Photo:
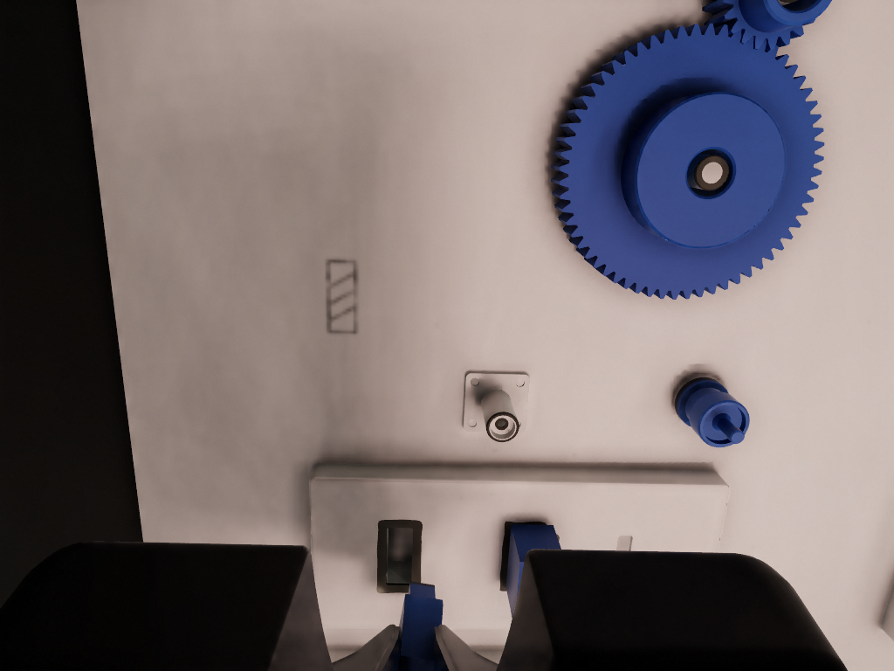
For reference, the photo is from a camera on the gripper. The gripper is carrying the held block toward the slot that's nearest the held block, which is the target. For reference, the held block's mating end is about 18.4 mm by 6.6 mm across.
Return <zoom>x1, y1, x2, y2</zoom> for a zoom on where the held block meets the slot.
<zoom>300, 451, 520, 671</zoom>
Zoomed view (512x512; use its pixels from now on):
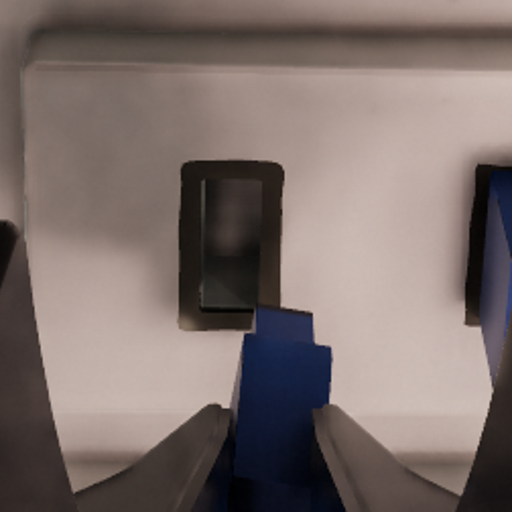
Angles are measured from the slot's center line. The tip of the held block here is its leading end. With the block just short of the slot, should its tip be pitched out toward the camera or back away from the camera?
Out toward the camera
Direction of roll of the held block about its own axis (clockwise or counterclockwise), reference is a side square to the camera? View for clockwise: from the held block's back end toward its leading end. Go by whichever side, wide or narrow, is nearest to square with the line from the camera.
clockwise
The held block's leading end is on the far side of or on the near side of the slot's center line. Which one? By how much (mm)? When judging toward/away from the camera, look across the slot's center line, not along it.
6.7 mm to the far side
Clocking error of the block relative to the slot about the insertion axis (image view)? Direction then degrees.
CW 9 deg
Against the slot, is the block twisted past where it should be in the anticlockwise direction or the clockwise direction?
clockwise
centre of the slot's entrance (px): (230, 247)
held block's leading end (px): (269, 384)
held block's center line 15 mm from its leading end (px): (268, 462)
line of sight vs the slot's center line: 37 degrees
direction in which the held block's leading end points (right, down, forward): [-0.04, -0.09, 1.00]
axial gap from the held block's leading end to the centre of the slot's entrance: 15.3 mm
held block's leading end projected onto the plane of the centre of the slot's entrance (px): (270, 293)
